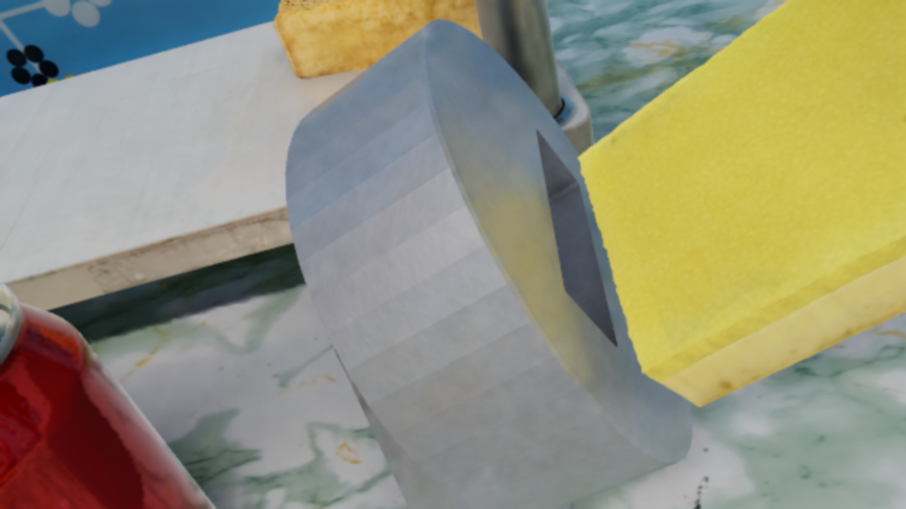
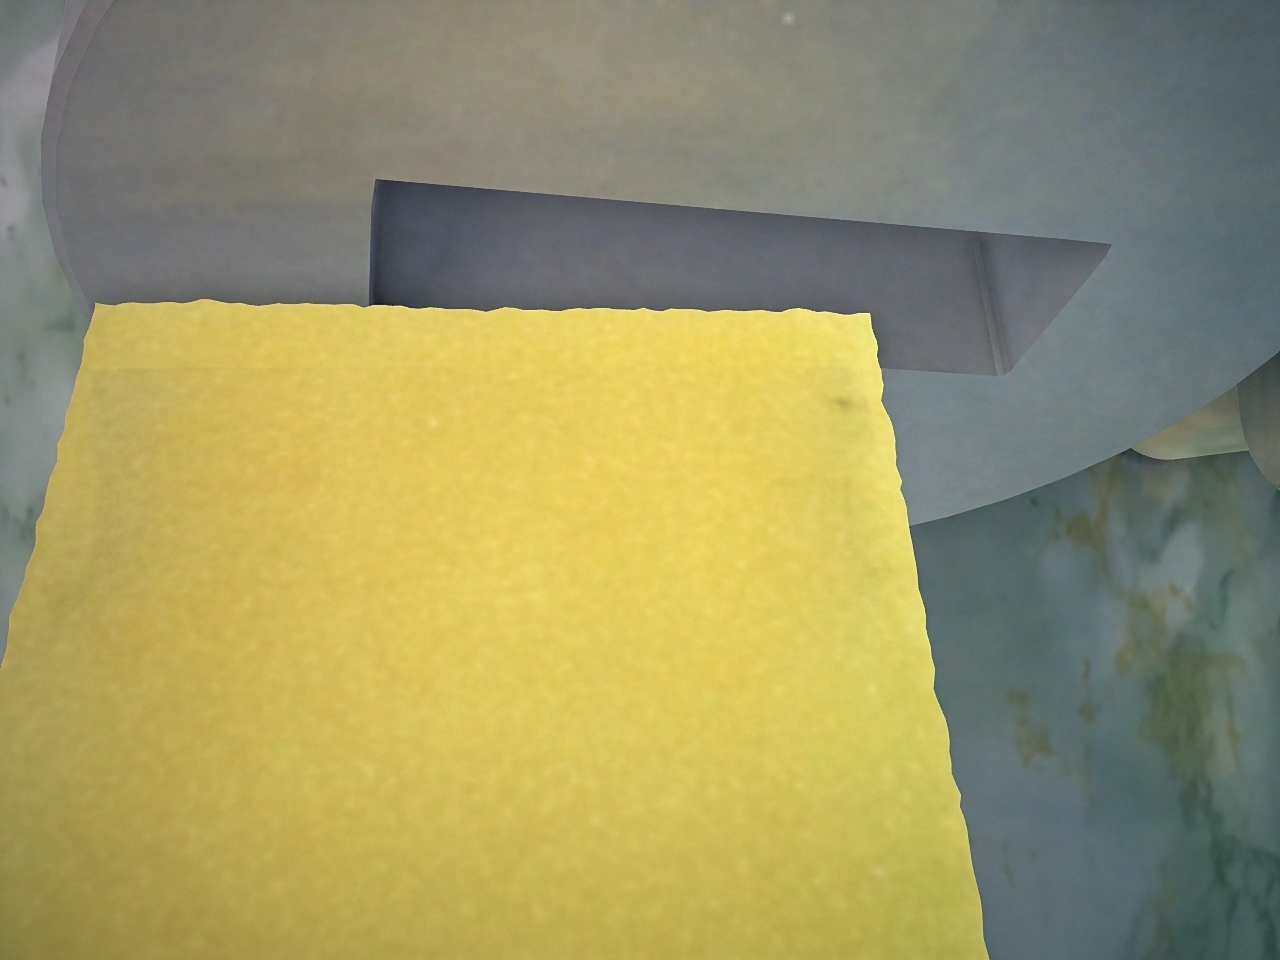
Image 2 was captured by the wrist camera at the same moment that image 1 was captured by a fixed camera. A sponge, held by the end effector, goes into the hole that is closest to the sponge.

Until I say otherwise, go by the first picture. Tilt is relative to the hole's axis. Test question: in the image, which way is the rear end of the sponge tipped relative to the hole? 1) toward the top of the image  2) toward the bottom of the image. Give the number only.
1
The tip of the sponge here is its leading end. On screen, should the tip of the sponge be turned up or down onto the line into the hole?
up
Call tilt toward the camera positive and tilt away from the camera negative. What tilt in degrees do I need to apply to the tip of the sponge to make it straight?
+6°
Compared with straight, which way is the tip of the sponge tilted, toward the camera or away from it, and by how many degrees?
Away from the camera, 6°
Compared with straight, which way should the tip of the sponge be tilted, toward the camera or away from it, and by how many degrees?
Toward the camera, 6°
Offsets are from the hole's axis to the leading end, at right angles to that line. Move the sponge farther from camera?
Yes
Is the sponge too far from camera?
No
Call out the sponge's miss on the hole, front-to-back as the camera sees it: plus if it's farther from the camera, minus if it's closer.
-16 mm
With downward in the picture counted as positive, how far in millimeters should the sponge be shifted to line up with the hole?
-16 mm
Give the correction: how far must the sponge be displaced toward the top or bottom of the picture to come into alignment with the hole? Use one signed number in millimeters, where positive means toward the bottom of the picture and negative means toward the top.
-16 mm
